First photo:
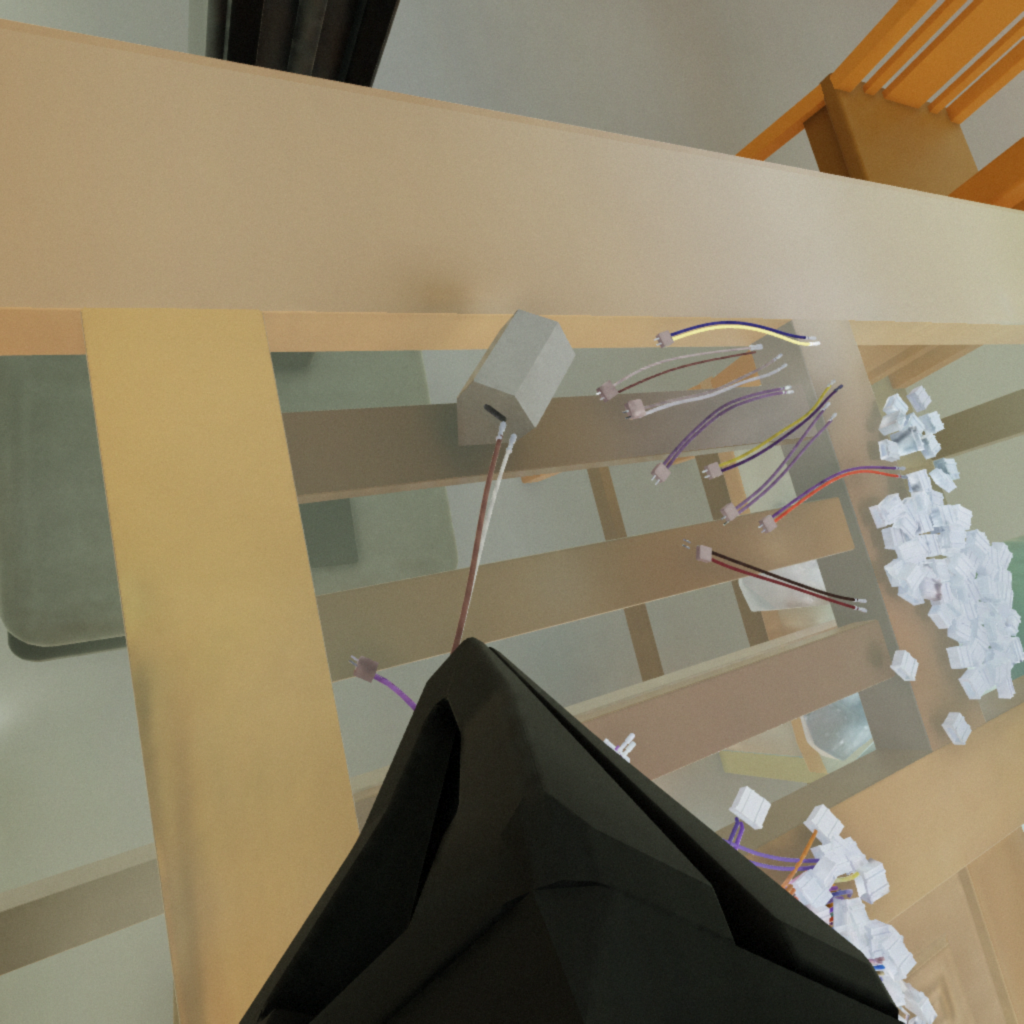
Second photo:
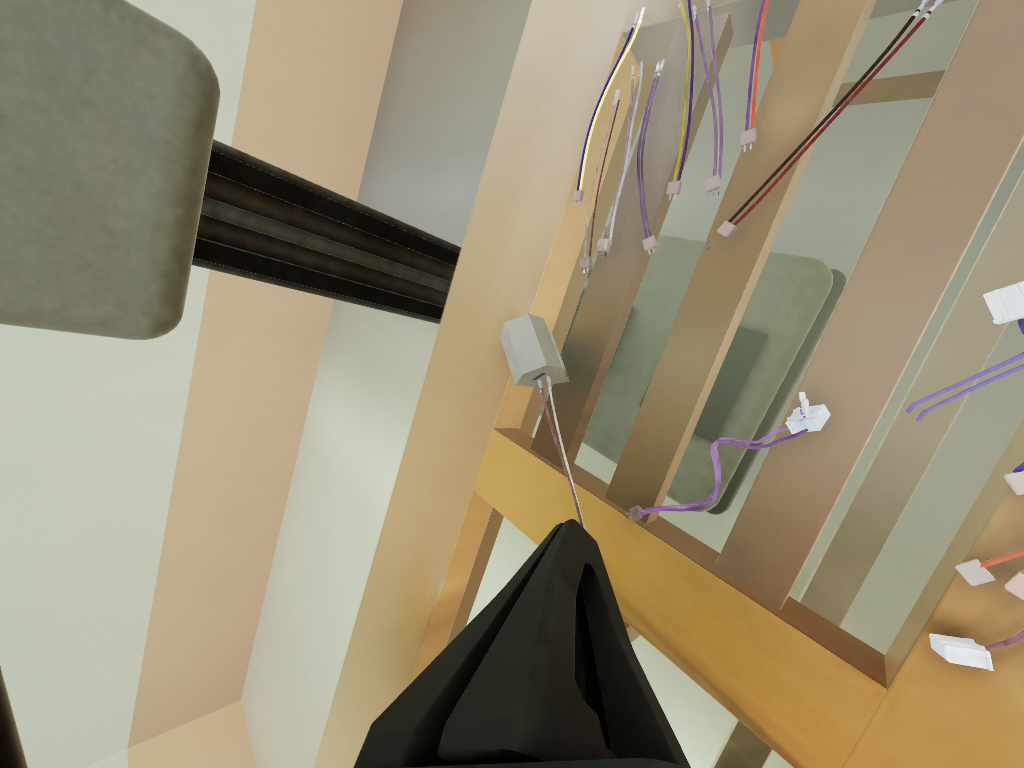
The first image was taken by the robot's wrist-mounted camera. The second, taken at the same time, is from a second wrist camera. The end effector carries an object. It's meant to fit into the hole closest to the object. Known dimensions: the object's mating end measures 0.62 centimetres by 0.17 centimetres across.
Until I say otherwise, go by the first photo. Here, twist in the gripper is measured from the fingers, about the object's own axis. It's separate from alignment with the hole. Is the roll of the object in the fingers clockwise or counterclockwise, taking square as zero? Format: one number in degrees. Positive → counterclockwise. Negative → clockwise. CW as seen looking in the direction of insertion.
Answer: -12
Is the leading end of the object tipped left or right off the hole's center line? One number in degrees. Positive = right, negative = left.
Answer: -10
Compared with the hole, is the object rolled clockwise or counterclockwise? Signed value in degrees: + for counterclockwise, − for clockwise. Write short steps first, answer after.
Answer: Across its leading end, its midline runs from [501, 421] to [516, 435]
Matched to the hole, that would run from [499, 422] to [518, 434]
So it's rolled about 17° clockwise
So: -17
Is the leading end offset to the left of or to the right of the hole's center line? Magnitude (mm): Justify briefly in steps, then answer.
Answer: Leading end at [509, 428], hole at [495, 413]
Gap along the axis ≈ 3.7 mm
Pushed straight in, it lands at [514, 418]
Its miss has a component of 19.7 px right
Scale that way ≈ 3.6 px/mm
Offset = 19.7 / 3.6 = 5.5 mm
So: 5.5 mm right
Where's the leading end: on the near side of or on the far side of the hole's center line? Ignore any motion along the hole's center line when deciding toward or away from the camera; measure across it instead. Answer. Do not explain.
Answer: near side
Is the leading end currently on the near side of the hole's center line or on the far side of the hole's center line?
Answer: near side
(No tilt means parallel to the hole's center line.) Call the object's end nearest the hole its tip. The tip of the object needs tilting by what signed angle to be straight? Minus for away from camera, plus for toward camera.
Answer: +17°
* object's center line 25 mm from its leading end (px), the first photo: [491, 493]
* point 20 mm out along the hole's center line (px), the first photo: [462, 467]
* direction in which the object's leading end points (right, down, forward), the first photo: [0.17, -0.73, 0.66]
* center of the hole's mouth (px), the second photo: [538, 376]
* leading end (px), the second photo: [543, 378]
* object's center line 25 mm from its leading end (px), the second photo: [553, 421]
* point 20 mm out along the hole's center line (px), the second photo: [551, 413]
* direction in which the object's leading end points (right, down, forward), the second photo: [-0.13, -0.76, 0.63]
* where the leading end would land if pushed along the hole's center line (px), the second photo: [541, 371]
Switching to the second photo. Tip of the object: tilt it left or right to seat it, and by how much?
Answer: Left by 5°
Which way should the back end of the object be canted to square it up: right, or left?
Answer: It should be canted right.
